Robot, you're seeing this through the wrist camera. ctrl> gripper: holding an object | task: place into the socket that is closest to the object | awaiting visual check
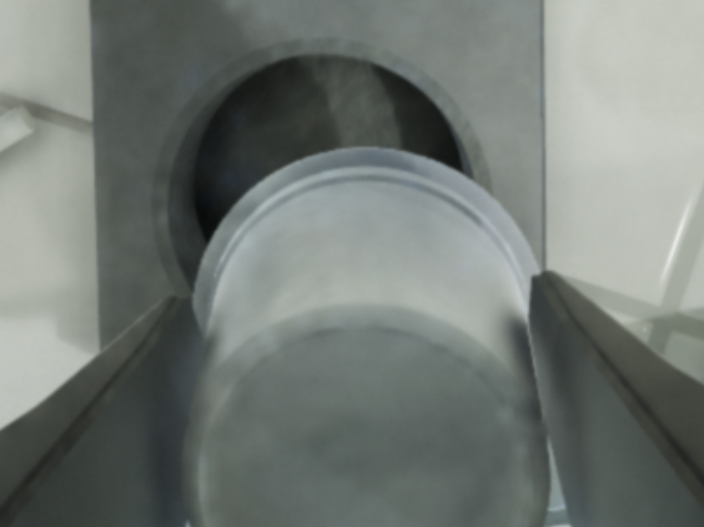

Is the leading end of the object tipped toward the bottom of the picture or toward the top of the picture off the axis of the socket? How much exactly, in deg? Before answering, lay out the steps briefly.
Leading end at (367, 320)
30 mm back along its center line: (364, 413)
If it were straight, that would be at (366, 389)
The difference has a component of 24.5 px toward the bottom of the picture
At about 8.4 px/mm, that's 24.5 / 8.4 = 2.9 mm
Its tail end leans asin(2.9 / 30) = 6° that way, so its leading end points toward the top of the picture
Final answer: up, 6°
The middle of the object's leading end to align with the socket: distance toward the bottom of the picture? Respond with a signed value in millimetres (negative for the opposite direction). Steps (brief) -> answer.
Leading end at (367, 320), socket at (320, 208)
Gap along the axis ≈ 36.9 mm
Pushed straight in, it lands at (368, 265)
Its miss has a component of 56.2 px toward the bottom of the picture
Scale that way ≈ 5.46 px/mm
Offset = 56.2 / 5.46 = 10.3 mm
Final answer: -10.3
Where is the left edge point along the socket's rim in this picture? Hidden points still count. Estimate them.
(167, 207)
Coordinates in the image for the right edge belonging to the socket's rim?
(477, 210)
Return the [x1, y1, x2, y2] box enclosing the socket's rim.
[167, 53, 477, 362]
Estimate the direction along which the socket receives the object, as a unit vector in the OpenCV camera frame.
[0.07, -0.05, 1.00]
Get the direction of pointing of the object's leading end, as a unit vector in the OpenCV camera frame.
[0.07, -0.14, 0.99]
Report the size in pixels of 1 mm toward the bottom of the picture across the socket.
5.5
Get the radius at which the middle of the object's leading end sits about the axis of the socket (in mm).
13.5 mm
